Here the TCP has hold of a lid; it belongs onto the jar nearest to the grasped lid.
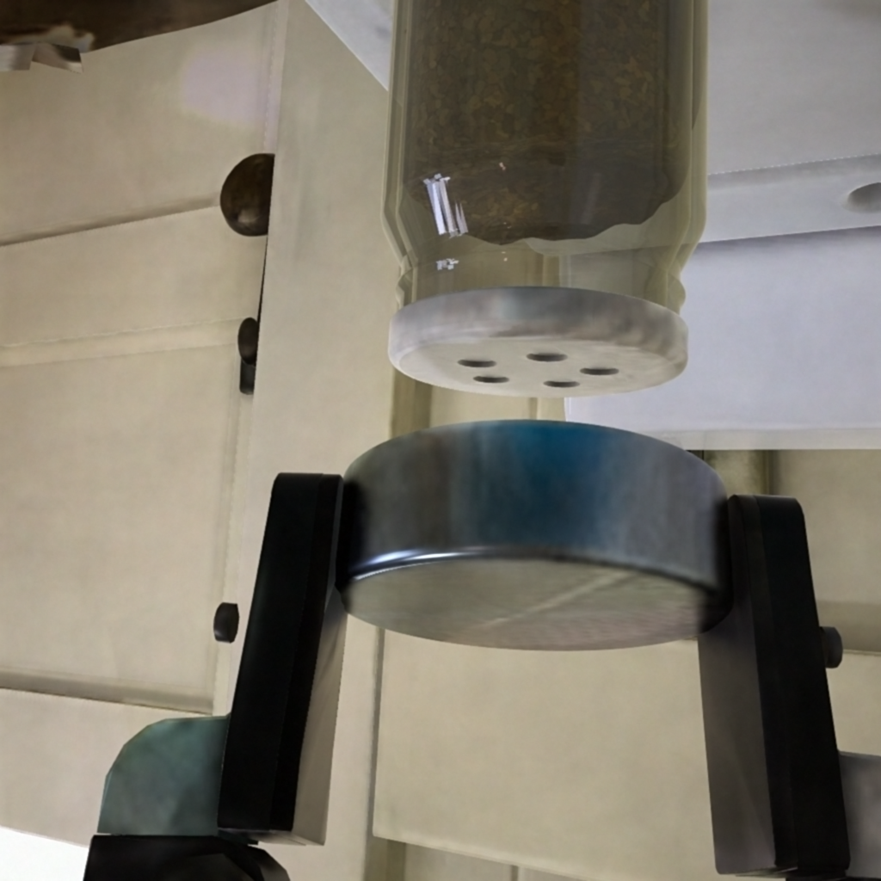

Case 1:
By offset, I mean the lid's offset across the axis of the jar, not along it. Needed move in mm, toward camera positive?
-8.8 mm
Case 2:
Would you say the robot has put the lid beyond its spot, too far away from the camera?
No
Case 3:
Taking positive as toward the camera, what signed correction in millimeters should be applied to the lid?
-8.8 mm
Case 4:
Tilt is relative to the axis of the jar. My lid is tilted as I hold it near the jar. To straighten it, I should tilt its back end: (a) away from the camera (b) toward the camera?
a
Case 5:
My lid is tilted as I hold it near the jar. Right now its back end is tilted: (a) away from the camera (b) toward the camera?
b
